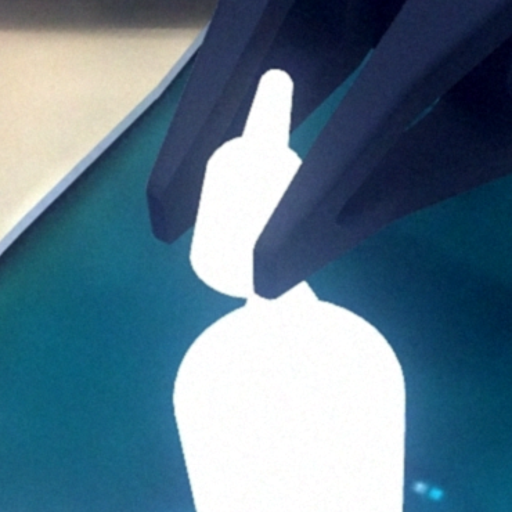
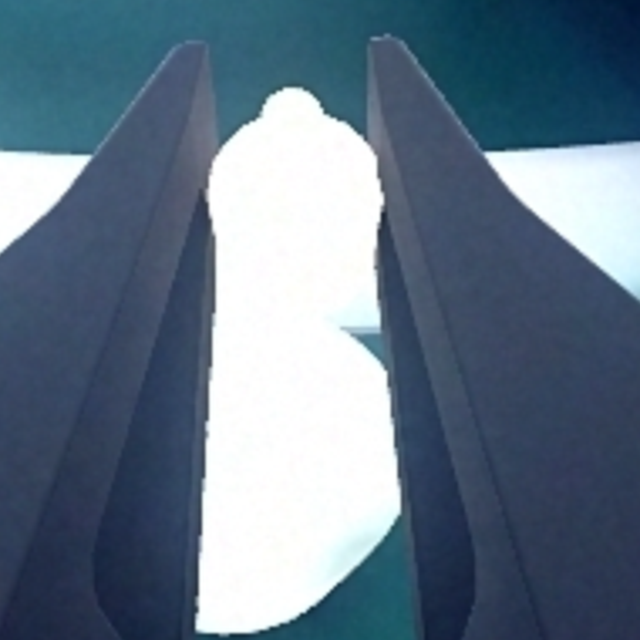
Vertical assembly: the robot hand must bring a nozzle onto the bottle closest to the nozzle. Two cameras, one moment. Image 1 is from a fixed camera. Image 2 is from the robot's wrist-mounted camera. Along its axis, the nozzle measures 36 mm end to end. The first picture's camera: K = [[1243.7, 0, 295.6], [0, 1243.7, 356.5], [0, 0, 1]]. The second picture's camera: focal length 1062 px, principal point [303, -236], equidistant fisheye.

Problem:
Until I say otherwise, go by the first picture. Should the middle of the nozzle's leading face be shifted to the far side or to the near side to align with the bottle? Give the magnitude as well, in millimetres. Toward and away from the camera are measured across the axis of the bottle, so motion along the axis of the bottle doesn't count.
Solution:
far side, 5.8 mm
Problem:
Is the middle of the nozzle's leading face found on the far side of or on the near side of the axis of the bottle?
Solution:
near side
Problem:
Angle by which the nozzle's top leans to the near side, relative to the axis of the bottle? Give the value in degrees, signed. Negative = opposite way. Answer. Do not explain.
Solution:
-4.0
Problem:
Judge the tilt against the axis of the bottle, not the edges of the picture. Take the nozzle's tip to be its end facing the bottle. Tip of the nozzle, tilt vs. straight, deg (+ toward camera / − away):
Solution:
4.0°
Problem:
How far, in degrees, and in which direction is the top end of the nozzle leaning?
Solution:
13.9° to the right
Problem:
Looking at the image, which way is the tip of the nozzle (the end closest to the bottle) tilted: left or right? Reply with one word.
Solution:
left
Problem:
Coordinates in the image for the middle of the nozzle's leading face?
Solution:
[241, 261]
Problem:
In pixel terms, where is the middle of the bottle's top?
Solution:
[281, 302]
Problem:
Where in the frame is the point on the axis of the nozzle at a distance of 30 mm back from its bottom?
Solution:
[273, 115]
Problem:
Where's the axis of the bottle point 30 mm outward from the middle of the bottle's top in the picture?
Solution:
[272, 182]
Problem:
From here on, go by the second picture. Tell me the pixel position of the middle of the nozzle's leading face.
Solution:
[298, 244]
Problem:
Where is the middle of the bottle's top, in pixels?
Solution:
[267, 376]
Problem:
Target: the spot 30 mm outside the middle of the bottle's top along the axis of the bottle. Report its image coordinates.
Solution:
[296, 260]
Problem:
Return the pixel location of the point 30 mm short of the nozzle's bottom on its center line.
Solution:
[283, 136]
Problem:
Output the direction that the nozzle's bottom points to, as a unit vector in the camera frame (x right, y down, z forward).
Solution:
[0.03, 0.69, 0.72]
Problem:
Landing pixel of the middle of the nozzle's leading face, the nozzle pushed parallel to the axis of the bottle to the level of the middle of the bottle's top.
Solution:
[280, 315]
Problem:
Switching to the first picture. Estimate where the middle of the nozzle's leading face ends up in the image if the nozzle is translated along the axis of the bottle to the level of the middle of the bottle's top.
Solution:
[249, 330]
